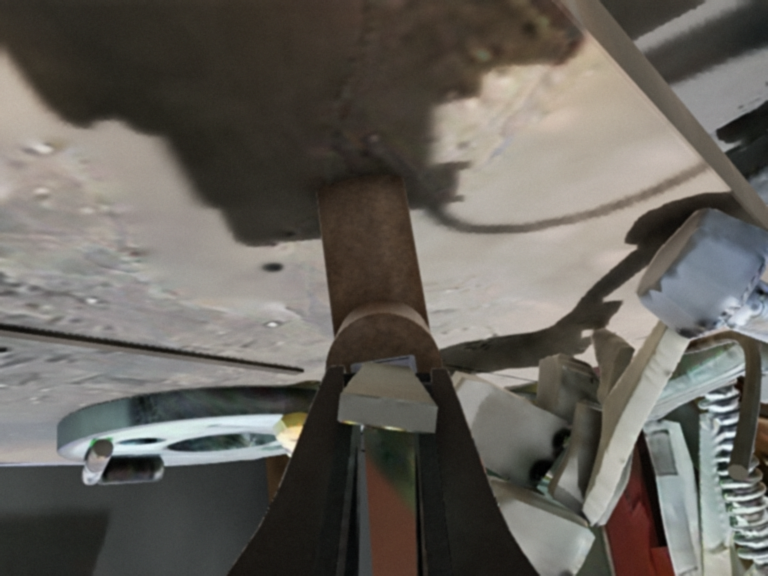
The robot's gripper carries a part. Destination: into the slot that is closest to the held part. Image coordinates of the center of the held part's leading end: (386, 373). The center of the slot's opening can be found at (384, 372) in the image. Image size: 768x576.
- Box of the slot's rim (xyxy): [354, 356, 413, 387]
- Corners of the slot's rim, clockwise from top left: (354, 365), (410, 356), (413, 379), (358, 387)
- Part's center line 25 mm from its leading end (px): (386, 388)
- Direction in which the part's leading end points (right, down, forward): [0.00, 0.03, 1.00]

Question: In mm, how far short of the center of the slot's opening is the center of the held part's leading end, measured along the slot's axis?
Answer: Unclear when looking along the axis: probably 0 to 13 mm. A side view would settle it.
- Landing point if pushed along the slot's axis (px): (386, 370)

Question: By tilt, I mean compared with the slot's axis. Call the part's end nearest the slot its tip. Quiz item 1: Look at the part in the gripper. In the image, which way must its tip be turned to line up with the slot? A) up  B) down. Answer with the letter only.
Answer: A

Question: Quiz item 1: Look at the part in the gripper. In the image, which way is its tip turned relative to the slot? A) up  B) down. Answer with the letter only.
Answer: B

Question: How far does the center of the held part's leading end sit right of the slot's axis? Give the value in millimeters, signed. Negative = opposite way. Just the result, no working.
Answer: +0.4

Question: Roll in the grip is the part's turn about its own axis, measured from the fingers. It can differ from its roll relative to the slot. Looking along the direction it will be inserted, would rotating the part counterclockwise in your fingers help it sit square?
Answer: Yes

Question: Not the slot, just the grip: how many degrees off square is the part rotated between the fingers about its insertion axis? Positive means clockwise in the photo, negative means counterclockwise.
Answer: 6°

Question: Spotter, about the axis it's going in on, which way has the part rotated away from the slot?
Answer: Clockwise

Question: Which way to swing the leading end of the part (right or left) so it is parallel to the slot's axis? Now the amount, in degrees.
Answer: 0 deg
